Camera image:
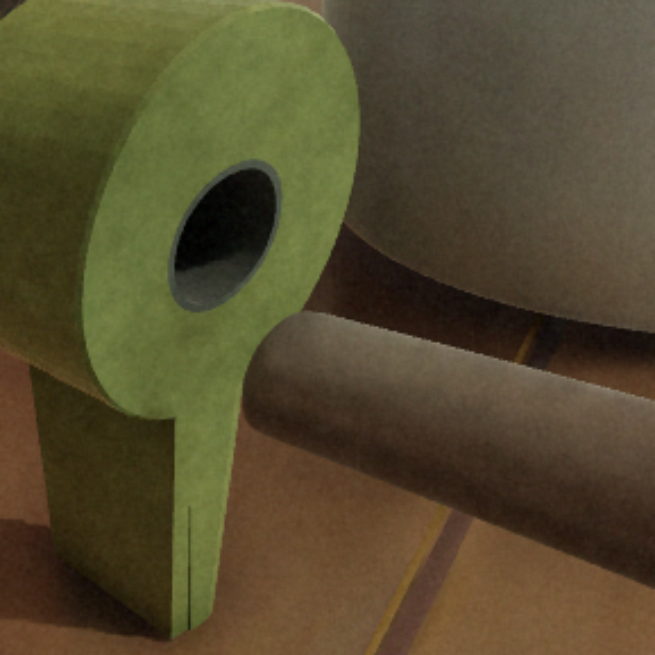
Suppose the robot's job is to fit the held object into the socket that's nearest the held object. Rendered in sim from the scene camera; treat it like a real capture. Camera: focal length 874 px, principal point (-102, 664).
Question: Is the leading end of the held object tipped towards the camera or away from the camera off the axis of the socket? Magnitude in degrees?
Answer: Towards, 2°

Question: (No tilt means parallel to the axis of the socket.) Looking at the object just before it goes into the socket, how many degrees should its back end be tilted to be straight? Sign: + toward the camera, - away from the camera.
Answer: +2°

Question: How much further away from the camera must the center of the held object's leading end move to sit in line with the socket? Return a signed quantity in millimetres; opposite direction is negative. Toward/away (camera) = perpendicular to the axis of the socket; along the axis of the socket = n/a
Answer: -1

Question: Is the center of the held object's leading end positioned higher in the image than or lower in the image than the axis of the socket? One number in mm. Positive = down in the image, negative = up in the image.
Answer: 9

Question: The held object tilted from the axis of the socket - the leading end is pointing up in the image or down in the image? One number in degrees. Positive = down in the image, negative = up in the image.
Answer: 3
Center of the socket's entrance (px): (226, 238)
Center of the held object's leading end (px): (267, 367)
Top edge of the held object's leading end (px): (292, 308)
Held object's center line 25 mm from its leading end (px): (540, 455)
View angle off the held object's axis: 60°
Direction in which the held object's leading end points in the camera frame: [-0.58, -0.50, 0.65]
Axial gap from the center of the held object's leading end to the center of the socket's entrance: 10 mm
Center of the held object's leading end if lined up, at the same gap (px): (314, 265)
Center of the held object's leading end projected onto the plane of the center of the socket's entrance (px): (187, 334)
